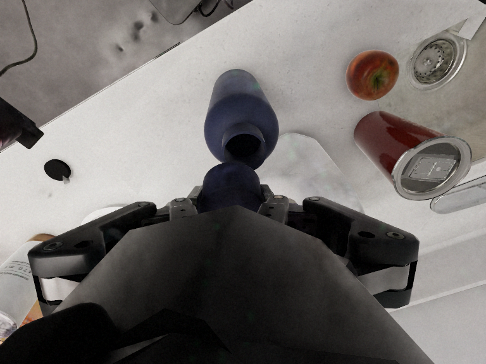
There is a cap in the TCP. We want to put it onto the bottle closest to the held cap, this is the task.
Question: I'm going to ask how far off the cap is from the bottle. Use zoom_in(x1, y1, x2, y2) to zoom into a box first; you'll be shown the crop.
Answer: zoom_in(170, 100, 310, 240)
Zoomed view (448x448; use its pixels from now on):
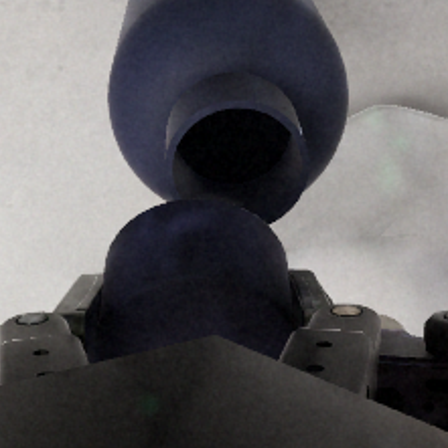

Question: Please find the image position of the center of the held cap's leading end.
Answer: (196, 270)

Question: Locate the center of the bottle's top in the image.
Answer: (237, 169)

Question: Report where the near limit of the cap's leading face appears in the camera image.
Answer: (189, 196)

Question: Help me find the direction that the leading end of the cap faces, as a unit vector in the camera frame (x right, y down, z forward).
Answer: [-0.03, -0.64, 0.77]

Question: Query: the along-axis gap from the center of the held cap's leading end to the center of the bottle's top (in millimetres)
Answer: 24.7 mm

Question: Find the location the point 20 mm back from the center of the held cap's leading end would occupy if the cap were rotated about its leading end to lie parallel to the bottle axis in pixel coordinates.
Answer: (197, 320)

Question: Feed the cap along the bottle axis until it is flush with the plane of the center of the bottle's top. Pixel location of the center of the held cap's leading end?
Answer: (195, 220)

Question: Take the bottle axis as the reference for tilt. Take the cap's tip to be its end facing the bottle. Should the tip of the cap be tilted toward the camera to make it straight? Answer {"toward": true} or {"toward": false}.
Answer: {"toward": false}

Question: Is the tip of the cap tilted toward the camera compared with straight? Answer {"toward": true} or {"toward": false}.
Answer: {"toward": true}

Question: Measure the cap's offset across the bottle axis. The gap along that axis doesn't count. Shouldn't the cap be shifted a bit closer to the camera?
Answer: Yes

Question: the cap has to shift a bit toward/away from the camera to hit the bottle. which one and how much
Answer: toward, 13.7 mm

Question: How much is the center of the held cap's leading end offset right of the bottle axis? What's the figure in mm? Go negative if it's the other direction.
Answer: -11.5

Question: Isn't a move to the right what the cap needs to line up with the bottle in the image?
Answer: Yes
